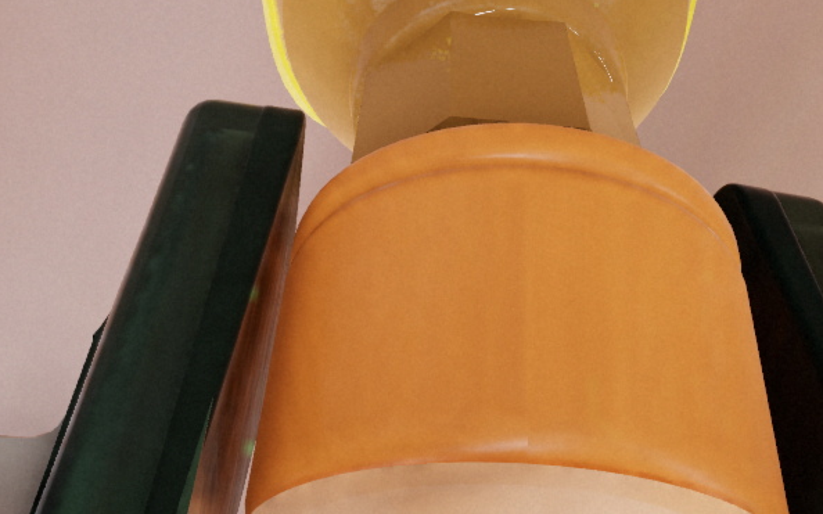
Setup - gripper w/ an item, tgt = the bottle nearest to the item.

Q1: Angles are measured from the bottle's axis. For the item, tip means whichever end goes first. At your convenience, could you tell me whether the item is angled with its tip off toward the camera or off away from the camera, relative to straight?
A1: Toward

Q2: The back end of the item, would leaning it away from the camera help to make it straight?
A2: No

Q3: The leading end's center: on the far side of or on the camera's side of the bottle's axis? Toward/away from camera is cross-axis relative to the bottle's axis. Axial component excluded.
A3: camera's side

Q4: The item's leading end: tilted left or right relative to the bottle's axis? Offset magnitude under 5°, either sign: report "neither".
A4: neither

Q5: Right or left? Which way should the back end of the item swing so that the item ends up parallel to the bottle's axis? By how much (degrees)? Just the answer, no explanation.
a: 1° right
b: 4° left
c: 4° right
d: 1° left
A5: c

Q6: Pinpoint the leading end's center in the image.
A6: (509, 264)

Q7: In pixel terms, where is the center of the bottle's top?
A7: (497, 248)

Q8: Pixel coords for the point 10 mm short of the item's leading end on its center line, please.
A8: (509, 390)

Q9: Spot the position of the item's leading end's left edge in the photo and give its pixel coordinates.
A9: (301, 265)

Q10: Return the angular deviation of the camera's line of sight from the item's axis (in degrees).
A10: 55

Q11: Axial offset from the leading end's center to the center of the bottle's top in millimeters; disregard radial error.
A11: 5 mm

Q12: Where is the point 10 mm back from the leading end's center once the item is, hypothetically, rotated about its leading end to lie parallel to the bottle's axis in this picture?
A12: (517, 372)

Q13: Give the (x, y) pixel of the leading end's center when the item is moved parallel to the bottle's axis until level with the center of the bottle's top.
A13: (506, 224)
